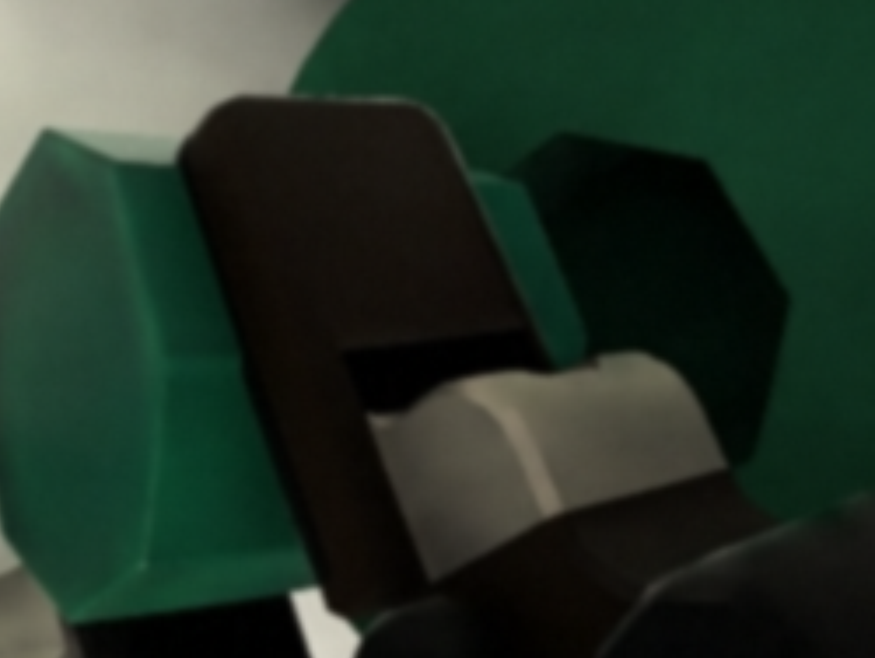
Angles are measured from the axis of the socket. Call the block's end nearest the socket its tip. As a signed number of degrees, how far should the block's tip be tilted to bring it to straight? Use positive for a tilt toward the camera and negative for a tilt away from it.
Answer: -17.0°
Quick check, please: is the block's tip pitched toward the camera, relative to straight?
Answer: Yes
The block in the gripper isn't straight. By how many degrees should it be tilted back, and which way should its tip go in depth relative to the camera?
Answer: 17.0°, tip away from the camera
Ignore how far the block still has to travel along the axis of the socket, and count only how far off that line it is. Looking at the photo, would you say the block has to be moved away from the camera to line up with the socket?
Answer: No
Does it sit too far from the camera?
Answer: Yes.
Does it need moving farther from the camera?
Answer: No.
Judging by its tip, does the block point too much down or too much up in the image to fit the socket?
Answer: down
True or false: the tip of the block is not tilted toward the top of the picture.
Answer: True
